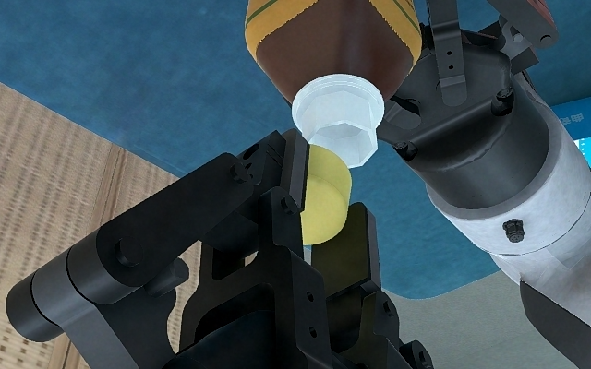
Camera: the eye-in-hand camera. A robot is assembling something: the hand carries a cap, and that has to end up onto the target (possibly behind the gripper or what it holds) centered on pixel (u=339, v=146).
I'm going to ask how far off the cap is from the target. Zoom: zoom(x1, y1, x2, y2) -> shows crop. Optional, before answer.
zoom(210, 50, 440, 280)
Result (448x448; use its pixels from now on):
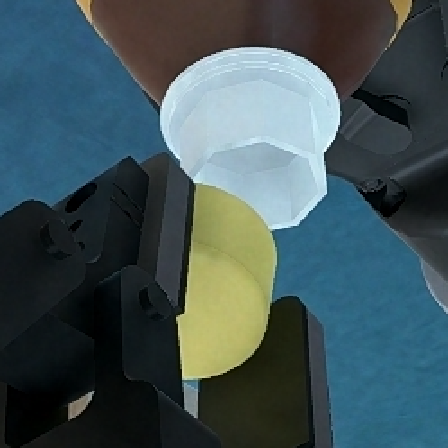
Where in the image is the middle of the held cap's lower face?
(189, 252)
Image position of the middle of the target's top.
(253, 188)
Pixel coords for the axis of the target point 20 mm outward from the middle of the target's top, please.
(259, 277)
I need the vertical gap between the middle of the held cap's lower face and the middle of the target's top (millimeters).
6.4
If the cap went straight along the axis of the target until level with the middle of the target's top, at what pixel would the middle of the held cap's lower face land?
(188, 225)
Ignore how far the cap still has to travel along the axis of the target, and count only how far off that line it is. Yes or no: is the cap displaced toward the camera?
No
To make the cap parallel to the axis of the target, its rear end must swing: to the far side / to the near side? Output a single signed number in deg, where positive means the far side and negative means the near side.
12
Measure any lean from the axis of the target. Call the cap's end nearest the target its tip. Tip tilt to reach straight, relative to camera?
12° toward the camera.
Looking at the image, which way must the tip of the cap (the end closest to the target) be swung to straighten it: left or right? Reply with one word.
left
